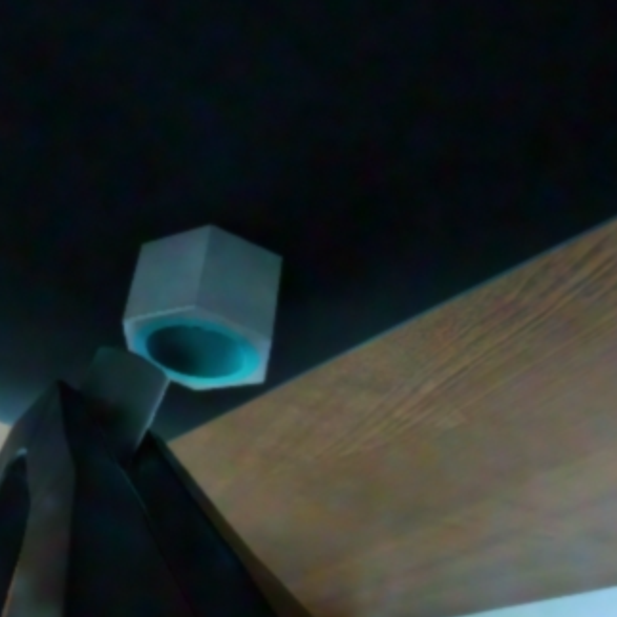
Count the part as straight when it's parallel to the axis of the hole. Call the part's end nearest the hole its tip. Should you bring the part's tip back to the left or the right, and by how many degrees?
The left, 12°
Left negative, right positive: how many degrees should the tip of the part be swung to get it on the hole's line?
-12°
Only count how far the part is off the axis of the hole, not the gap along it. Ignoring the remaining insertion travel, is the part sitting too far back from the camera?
No.
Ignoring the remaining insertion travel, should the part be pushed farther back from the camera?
Yes.
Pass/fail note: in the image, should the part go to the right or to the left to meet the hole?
To the right
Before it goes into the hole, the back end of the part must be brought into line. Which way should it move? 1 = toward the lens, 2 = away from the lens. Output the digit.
1
